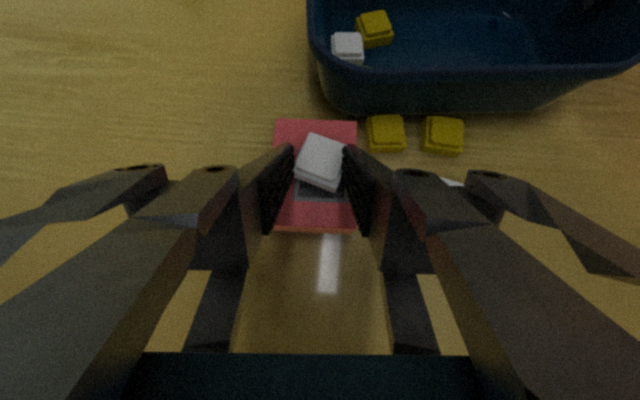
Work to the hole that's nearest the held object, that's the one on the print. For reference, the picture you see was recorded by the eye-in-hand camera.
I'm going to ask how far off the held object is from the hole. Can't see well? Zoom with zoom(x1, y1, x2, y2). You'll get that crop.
zoom(250, 120, 360, 230)
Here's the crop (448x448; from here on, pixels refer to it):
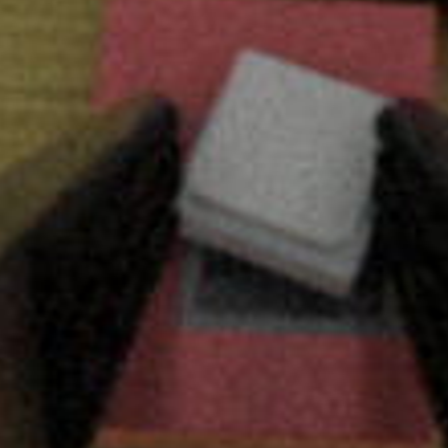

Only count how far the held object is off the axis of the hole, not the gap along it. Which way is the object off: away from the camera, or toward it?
away

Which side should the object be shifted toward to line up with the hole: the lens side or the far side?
the lens side

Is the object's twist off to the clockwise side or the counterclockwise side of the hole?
clockwise

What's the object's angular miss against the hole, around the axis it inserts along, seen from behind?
20 degrees clockwise

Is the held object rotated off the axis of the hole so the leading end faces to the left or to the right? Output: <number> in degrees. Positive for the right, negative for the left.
-1

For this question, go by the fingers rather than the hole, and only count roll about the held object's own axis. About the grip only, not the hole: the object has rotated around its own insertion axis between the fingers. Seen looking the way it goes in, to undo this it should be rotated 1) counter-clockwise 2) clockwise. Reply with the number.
1

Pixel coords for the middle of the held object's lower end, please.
[293, 185]

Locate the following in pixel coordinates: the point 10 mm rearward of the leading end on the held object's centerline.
[294, 157]

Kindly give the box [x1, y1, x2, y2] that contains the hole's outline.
[194, 135, 393, 320]

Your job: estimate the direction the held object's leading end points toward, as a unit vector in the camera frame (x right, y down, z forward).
[0.00, 0.27, 0.96]

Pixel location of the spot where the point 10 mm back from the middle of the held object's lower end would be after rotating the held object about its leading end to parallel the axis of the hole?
[293, 157]

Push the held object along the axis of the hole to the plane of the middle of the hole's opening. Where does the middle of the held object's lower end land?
[293, 189]
